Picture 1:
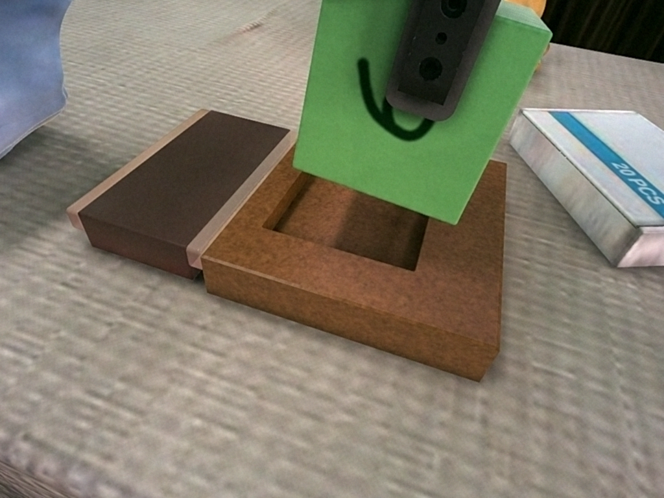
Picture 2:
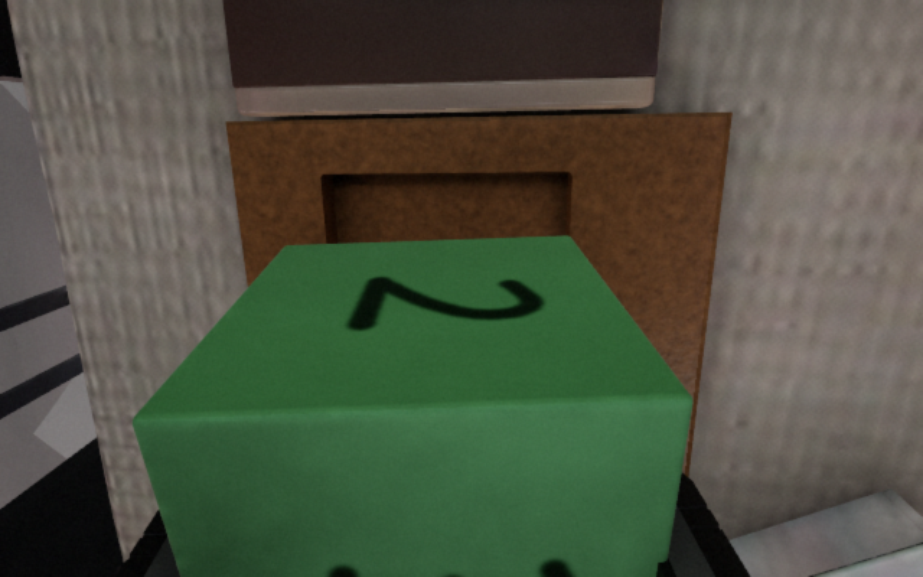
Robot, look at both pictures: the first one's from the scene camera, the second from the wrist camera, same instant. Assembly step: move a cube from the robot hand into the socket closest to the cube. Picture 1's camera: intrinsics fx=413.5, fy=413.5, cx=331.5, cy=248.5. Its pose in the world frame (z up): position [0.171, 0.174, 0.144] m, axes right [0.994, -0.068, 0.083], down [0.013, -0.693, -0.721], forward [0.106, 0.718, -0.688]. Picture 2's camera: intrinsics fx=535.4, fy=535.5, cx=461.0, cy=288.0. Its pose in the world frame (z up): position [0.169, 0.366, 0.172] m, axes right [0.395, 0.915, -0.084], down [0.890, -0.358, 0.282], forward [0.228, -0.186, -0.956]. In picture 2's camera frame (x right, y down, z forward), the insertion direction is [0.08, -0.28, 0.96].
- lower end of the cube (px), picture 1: [388, 162]
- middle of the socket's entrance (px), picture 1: [357, 203]
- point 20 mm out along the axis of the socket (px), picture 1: [363, 168]
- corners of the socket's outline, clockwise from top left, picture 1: [315, 152], [438, 183], [415, 272], [261, 227]
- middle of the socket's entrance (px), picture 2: [446, 293]
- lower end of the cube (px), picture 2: [434, 363]
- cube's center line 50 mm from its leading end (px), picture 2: [430, 516]
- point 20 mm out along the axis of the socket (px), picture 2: [438, 316]
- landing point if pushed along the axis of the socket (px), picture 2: [446, 327]
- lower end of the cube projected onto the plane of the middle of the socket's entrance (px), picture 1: [378, 209]
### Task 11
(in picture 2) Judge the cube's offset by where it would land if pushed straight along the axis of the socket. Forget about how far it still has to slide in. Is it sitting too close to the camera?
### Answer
No
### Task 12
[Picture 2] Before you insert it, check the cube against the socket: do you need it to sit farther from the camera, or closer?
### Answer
Closer
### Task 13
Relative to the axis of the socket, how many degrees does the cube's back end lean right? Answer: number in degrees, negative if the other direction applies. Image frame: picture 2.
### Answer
8
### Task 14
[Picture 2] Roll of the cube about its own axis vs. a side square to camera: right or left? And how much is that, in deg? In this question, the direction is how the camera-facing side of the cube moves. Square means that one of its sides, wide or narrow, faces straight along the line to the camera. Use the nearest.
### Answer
left, 4 degrees
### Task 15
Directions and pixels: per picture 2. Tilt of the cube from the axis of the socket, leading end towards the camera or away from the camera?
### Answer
towards
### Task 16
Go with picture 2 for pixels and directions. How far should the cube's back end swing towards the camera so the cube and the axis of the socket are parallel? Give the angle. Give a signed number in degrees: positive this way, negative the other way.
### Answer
4
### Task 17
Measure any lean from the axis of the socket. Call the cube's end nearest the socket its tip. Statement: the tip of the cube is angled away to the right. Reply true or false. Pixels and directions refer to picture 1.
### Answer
false
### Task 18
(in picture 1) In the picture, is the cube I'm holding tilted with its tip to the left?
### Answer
Yes
